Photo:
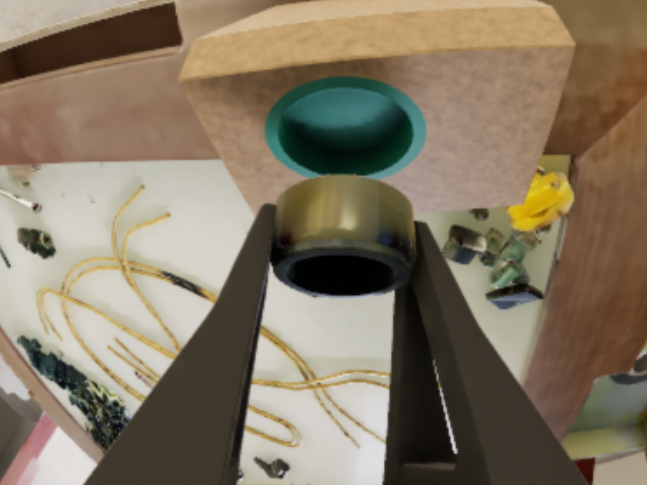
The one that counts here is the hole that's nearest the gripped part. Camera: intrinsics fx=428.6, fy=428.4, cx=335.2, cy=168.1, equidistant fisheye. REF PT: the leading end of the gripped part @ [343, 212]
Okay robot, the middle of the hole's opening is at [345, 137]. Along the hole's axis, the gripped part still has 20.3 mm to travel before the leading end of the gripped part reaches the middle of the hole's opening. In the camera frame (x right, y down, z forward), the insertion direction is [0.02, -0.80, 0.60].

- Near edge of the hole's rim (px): [346, 87]
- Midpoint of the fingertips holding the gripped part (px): [342, 223]
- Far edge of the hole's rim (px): [345, 177]
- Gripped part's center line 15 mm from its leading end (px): [341, 266]
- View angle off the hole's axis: 49 deg
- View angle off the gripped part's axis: 59 deg
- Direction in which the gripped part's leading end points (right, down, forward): [0.04, -0.80, 0.59]
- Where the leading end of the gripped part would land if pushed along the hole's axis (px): [344, 150]
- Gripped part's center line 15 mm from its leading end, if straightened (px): [342, 266]

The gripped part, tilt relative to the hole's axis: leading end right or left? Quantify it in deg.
Right, 1 deg

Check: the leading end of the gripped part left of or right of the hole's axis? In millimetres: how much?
0 mm

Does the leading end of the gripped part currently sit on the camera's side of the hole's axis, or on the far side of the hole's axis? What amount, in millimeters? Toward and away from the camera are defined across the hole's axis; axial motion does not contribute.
Far side, 6 mm

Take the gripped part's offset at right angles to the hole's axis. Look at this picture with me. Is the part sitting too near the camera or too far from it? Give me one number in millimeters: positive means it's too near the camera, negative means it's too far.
-6 mm
